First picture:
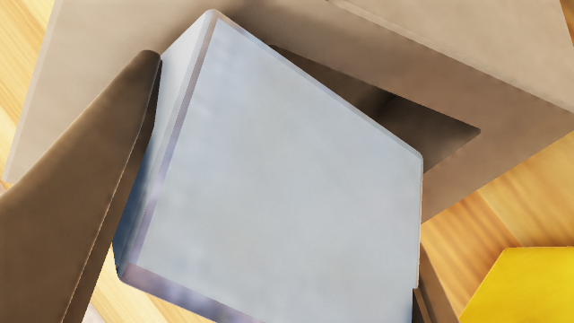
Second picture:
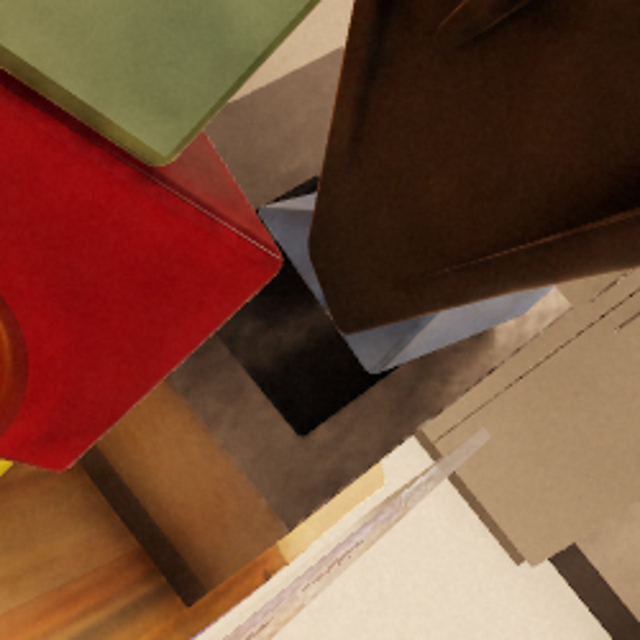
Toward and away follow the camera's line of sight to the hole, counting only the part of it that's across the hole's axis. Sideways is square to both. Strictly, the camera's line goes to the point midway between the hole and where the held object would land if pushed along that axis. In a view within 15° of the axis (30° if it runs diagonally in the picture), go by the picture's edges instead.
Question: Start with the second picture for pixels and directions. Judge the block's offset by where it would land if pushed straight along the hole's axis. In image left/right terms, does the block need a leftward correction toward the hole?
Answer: Yes
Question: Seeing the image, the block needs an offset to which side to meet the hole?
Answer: The left
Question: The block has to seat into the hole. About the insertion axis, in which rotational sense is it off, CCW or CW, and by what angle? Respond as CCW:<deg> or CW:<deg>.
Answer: CW:10
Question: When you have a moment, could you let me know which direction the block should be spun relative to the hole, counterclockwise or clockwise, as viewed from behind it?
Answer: Counterclockwise
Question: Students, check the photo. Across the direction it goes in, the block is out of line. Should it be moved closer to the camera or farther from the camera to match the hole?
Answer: Closer
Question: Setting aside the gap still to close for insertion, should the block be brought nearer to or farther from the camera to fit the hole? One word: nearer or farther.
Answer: nearer
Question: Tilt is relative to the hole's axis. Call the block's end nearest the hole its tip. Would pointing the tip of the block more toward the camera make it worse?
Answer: Yes
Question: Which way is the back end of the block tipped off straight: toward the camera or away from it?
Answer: The back end is tipped away from the camera.
